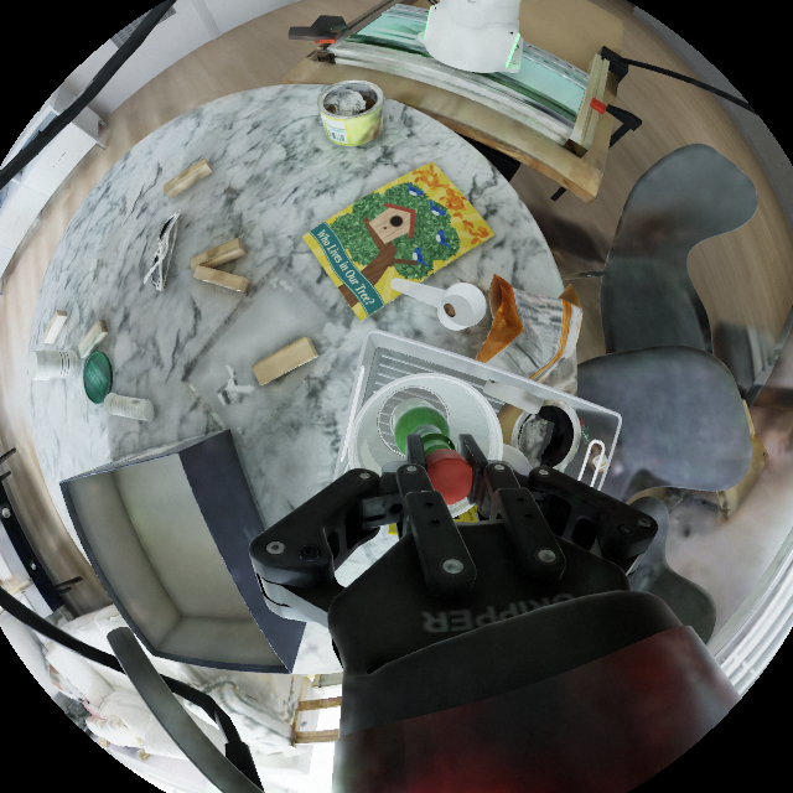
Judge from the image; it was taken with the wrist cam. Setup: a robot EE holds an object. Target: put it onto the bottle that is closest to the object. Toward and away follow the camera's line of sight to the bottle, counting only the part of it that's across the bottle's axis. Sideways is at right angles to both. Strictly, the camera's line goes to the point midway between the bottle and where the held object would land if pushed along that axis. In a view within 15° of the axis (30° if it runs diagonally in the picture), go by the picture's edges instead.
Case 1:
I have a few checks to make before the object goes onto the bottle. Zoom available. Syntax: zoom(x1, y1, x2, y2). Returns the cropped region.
zoom(380, 380, 510, 510)
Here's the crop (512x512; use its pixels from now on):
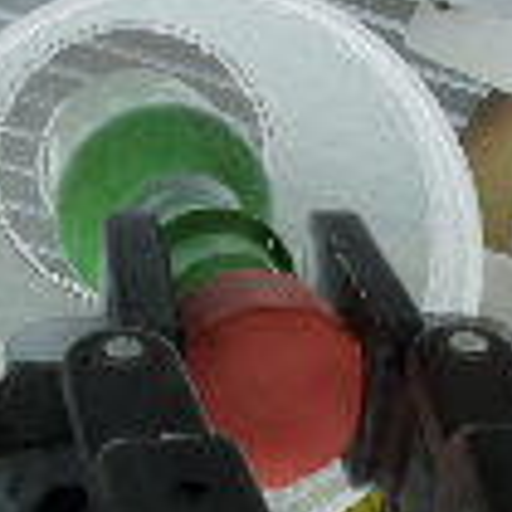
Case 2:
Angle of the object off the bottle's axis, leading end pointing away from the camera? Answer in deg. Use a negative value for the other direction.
-3
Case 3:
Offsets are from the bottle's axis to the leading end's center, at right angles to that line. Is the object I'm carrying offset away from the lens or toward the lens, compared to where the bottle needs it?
It's offset toward the lens.
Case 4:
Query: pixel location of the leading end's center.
(247, 357)
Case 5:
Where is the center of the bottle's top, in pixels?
(227, 319)
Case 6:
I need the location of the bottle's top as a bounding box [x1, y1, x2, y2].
[160, 253, 293, 382]
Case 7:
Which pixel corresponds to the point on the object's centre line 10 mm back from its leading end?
(263, 387)
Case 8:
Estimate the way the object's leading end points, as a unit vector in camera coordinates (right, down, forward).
[-0.04, -0.13, 0.99]
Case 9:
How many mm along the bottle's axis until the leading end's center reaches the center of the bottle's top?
32 mm
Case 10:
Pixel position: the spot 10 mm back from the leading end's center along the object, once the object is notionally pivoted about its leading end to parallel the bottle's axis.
(261, 384)
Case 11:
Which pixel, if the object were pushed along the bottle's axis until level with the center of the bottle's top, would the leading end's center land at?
(212, 290)
